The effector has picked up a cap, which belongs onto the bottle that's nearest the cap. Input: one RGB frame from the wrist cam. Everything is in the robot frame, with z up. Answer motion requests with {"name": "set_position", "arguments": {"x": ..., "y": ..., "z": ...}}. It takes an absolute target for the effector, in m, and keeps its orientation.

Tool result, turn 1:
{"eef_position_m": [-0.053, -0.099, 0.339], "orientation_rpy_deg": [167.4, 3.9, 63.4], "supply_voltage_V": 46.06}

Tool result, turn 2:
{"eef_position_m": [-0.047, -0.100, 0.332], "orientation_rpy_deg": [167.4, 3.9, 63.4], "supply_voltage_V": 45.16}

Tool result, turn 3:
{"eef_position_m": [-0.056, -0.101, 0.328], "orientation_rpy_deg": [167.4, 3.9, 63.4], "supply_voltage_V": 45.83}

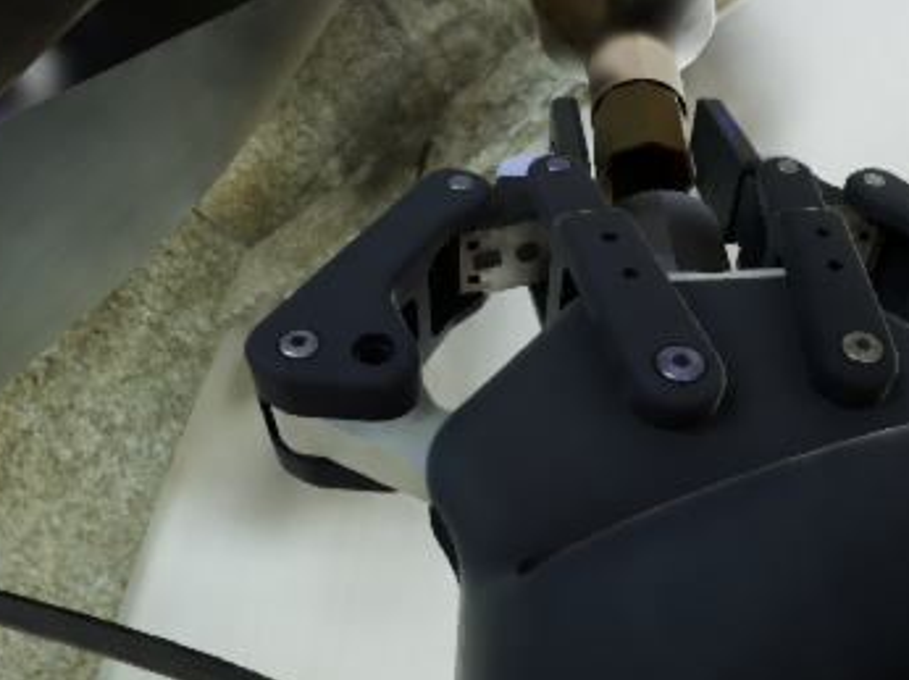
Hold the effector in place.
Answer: {"name": "set_position", "arguments": {"x": -0.056, "y": -0.101, "z": 0.328}}
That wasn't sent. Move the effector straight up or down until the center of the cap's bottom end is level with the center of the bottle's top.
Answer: {"name": "set_position", "arguments": {"x": -0.056, "y": -0.101, "z": 0.311}}
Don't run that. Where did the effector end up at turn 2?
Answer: [-0.047, -0.100, 0.332]
